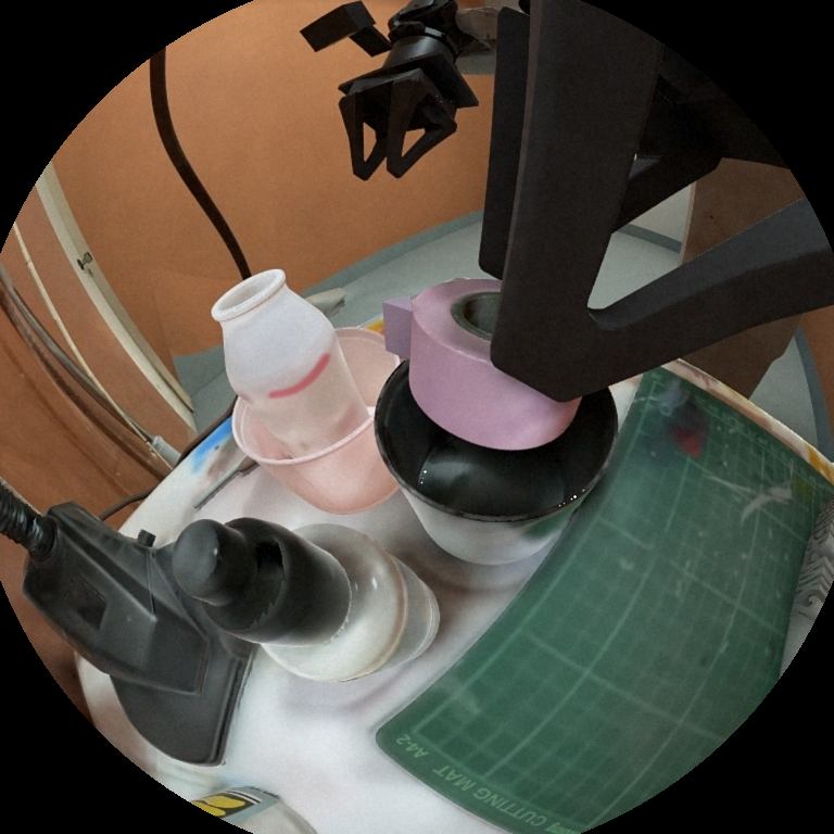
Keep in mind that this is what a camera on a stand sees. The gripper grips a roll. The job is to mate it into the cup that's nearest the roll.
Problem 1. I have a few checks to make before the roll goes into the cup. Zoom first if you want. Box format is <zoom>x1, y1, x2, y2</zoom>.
<zoom>220, 180, 670, 630</zoom>
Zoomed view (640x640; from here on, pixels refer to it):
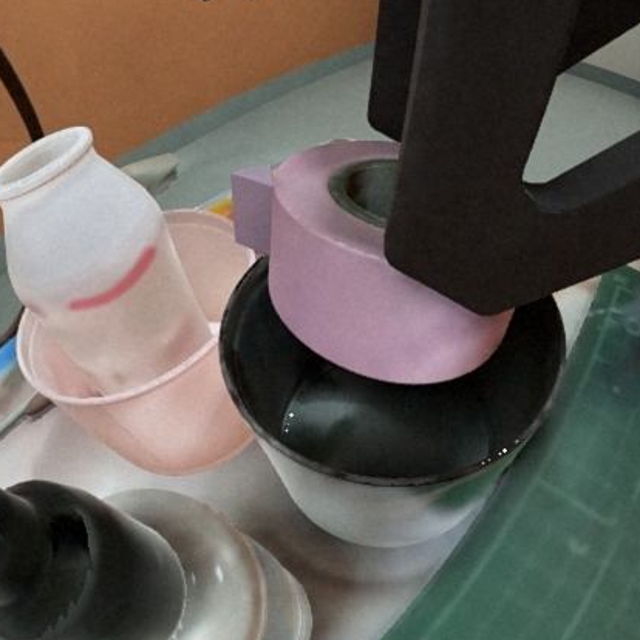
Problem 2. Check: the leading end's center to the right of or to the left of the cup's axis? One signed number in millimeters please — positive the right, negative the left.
-0.2
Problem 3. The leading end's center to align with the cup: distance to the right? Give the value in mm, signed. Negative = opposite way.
+0.2
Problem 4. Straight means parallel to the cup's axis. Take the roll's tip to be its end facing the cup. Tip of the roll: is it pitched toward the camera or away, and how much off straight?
Toward, 8°
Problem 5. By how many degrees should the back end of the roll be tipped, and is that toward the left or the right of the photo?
10°, toward the left.
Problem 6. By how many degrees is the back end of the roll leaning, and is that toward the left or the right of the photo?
10°, toward the right.
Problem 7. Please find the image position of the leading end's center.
(392, 288)
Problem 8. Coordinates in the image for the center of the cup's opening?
(393, 311)
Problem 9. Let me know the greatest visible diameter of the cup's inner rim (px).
337 px
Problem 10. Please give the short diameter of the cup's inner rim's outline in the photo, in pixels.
265 px
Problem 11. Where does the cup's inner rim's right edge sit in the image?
(557, 317)
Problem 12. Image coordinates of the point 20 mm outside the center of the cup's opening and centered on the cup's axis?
(393, 221)
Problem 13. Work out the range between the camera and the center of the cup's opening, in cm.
8.0 cm
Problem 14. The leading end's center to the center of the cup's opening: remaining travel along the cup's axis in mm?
6.1 mm
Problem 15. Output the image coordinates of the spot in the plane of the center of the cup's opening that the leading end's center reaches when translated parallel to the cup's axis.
(391, 312)
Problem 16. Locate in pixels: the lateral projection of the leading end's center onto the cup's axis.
(393, 287)
